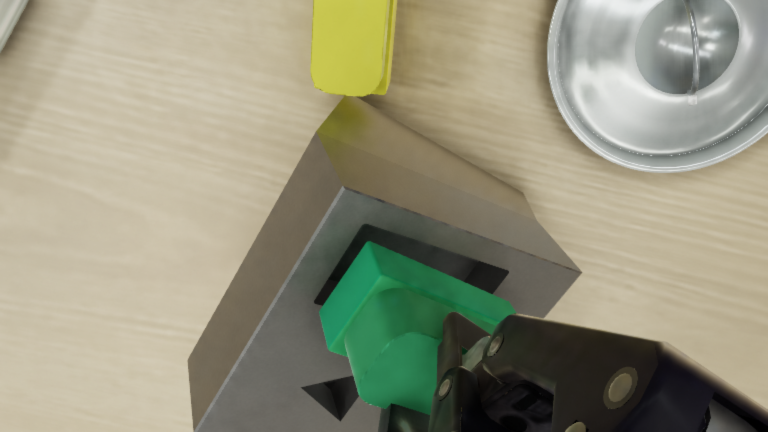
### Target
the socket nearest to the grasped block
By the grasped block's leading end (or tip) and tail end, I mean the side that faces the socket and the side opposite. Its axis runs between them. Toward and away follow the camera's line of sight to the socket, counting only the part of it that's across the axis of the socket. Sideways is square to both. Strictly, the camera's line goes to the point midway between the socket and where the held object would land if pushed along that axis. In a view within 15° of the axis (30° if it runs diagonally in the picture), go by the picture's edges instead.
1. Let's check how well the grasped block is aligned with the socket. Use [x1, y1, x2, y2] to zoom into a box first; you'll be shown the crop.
[160, 22, 570, 432]
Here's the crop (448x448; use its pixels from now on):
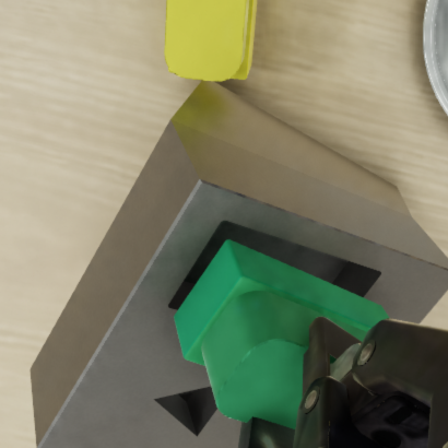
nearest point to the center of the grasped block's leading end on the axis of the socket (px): (290, 308)
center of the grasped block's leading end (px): (282, 311)
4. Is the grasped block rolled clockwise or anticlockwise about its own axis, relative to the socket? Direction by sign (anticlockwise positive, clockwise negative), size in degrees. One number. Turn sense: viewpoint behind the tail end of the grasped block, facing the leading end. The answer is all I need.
-3
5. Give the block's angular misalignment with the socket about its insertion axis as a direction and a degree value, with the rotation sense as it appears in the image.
clockwise 3 deg
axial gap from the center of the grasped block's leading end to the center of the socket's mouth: 9.6 mm
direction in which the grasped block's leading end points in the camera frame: [-0.24, -0.50, 0.83]
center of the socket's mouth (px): (280, 288)
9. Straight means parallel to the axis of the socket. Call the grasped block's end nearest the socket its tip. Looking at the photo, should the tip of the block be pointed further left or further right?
It should be pointed further left.
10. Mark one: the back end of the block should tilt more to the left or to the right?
right
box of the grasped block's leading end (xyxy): [172, 238, 383, 373]
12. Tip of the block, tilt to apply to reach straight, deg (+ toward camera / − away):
6°
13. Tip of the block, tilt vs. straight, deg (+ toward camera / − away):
-6°
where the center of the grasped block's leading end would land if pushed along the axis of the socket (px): (272, 292)
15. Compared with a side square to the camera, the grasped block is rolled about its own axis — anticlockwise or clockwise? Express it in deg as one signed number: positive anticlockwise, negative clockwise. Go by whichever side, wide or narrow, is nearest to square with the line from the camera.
+36
